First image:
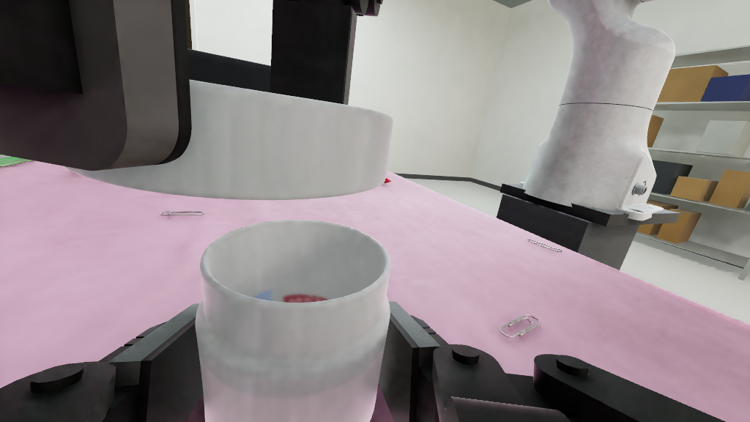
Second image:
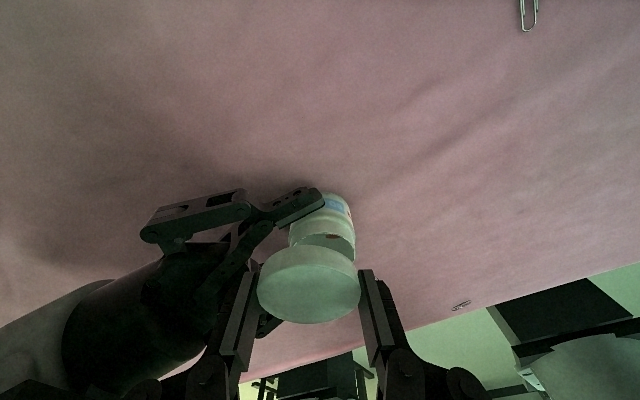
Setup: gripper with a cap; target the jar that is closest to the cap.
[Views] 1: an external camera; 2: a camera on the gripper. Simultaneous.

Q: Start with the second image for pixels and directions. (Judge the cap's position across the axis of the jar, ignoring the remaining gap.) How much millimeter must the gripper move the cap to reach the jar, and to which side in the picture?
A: 8 mm to the right

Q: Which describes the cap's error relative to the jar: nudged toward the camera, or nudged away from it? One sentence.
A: It's nudged toward the camera.
